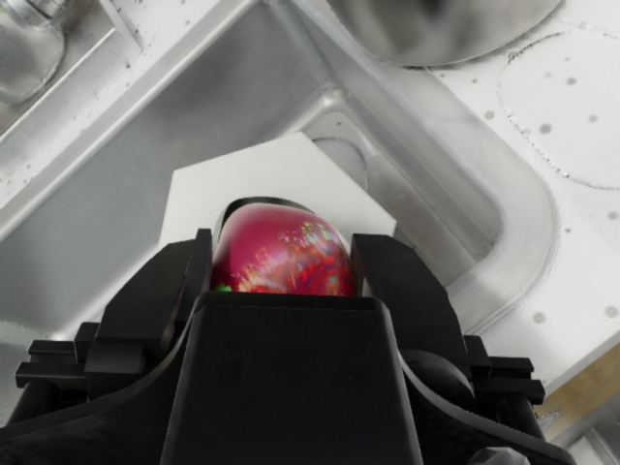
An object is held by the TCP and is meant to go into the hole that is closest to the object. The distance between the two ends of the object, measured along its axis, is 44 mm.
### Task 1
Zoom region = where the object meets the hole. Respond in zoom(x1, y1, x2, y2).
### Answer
zoom(140, 150, 380, 390)
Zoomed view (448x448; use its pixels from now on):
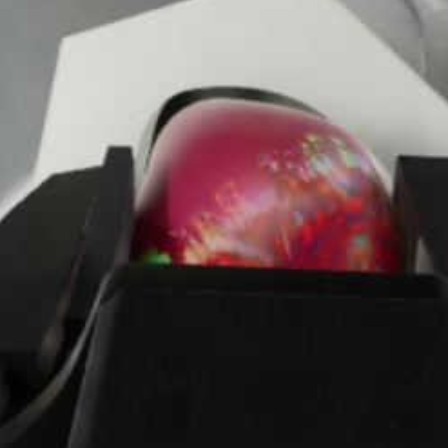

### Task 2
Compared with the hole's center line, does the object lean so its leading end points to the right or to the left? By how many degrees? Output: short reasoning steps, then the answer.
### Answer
Leading end at (264, 224)
30 mm back along its center line: (264, 263)
If it were straight, that would be at (261, 269)
The difference has a component of 2.3 px to the right
At about 7.77 px/mm, that's 2.3 / 7.77 = 0.3 mm
Its back end leans asin(0.3 / 30) = 1° that way, so its leading end points to the left
Answer: left, 1°

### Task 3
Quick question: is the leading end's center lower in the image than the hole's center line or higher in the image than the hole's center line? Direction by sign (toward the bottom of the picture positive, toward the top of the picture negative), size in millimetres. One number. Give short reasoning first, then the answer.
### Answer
Leading end at (264, 224), hole at (246, 205)
Gap along the axis ≈ 22.9 mm
Pushed straight in, it lands at (266, 198)
Its miss has a component of 6.4 px toward the top of the picture
Scale that way ≈ 5.69 px/mm
Offset = 6.4 / 5.69 = 1.1 mm
Answer: -1.1

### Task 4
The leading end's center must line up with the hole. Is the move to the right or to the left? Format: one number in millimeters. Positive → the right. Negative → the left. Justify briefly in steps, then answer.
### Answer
Leading end at (264, 224), hole at (246, 205)
Gap along the axis ≈ 22.9 mm
Pushed straight in, it lands at (266, 198)
Its miss has a component of 19.8 px to the right
Scale that way ≈ 5.8 px/mm
Offset = 19.8 / 5.8 = 3.4 mm
Answer: -3.4
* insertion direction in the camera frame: [-0.03, -0.13, 0.99]
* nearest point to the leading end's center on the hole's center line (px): (242, 231)
